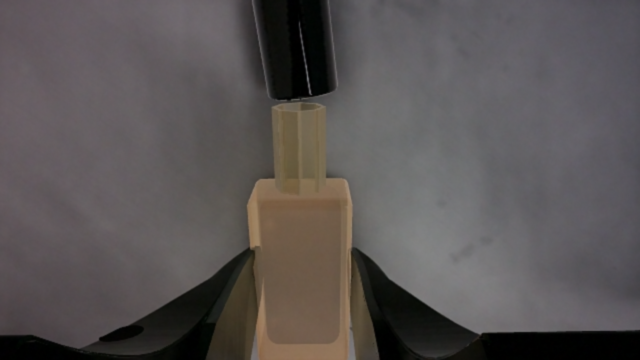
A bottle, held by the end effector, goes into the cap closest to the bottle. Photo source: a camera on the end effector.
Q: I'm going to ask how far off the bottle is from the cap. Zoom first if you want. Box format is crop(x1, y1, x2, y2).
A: crop(200, 20, 440, 260)
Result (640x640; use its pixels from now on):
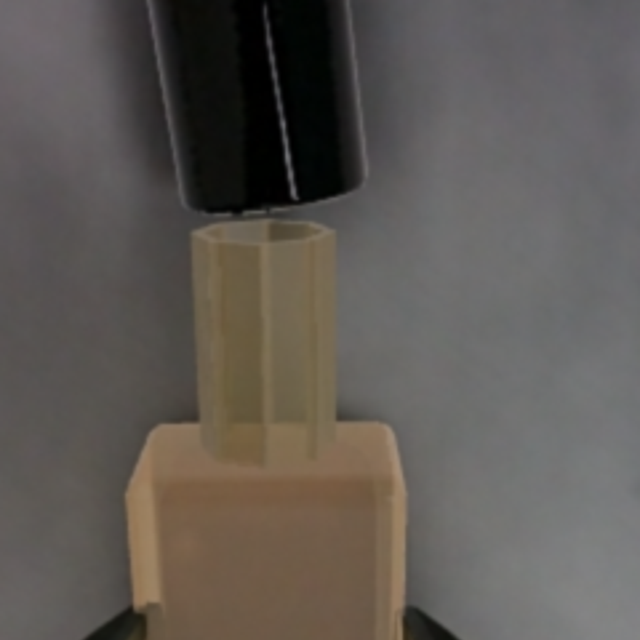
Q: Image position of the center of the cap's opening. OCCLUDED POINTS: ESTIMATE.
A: (276, 197)
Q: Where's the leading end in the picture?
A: (263, 231)
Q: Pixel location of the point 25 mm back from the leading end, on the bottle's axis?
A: (268, 433)
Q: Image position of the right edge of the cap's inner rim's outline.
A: (354, 186)
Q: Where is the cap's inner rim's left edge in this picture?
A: (197, 207)
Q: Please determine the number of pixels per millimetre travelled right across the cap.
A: 8.7
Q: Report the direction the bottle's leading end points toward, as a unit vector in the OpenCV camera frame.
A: [-0.01, -0.94, -0.35]
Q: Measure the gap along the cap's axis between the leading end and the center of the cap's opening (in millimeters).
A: 3.7
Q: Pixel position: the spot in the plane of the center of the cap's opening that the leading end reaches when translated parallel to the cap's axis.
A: (258, 199)
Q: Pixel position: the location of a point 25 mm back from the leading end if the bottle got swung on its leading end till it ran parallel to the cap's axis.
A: (292, 431)
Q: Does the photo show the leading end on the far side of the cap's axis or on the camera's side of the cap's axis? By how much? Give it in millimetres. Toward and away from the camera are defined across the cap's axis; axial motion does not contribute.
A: 0.3 mm to the camera's side
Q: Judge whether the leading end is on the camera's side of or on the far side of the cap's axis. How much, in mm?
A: 0.3 mm to the camera's side
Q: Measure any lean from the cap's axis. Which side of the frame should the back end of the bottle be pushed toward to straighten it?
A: Right
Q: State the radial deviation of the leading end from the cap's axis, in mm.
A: 2.0
